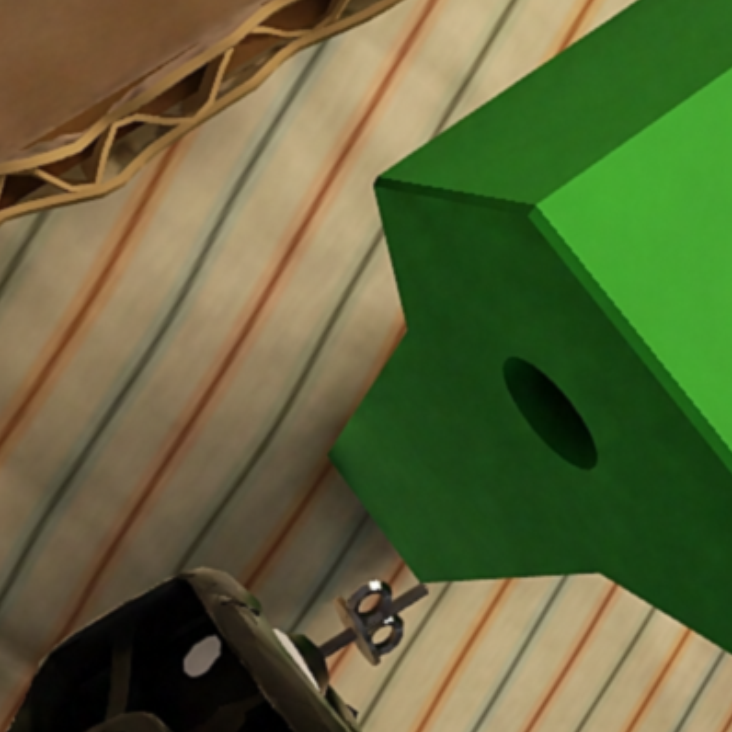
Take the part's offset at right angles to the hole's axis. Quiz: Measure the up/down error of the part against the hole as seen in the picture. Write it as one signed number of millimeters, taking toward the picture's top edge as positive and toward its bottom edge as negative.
-4.2 mm
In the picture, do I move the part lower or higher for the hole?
Move it higher in the picture.
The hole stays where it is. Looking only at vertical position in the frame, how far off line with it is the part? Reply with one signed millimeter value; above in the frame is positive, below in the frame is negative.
-4.2 mm
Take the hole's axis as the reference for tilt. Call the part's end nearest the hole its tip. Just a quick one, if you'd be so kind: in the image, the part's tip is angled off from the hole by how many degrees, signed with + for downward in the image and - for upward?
+5°
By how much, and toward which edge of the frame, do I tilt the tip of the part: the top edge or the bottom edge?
5° toward the top edge
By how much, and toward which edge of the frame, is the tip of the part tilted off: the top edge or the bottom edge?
5° toward the bottom edge
